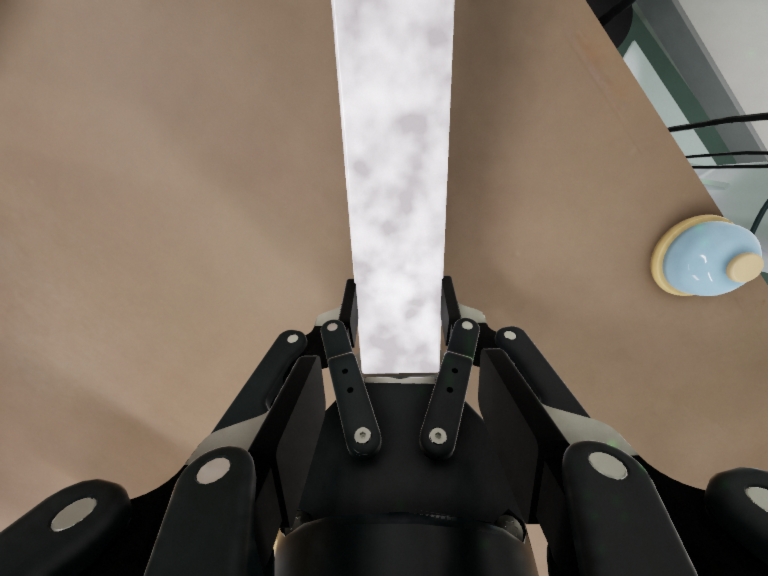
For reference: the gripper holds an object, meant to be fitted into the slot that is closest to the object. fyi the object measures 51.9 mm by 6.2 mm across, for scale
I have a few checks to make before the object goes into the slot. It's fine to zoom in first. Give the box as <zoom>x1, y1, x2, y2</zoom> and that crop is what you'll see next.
<zoom>180, 80, 580, 480</zoom>
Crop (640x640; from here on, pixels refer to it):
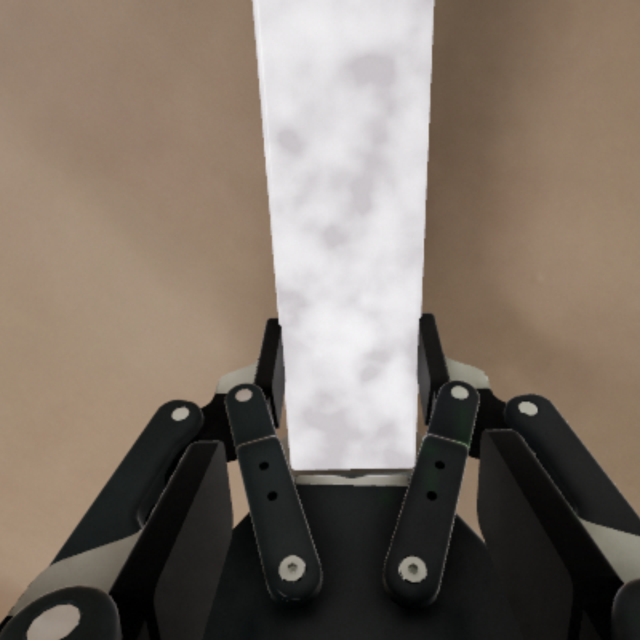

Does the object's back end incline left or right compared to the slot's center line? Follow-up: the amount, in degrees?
right, 1 deg

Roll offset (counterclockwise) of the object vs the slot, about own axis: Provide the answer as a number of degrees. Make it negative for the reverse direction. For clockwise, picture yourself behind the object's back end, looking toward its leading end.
0

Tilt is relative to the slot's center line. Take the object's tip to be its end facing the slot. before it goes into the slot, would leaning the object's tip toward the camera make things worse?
yes

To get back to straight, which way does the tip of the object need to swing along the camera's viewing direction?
Away from the camera
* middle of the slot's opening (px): [353, 480]
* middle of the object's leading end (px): [352, 466]
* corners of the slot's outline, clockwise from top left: [293, 475], [413, 472], [415, 484], [292, 488]
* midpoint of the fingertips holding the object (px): [349, 328]
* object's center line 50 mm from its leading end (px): [350, 360]
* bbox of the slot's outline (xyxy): [292, 472, 415, 488]
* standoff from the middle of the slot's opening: 8.5 mm
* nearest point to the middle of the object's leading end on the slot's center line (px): [352, 466]
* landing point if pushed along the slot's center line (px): [353, 479]
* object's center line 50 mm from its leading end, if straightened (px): [349, 371]
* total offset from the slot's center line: 0.2 mm
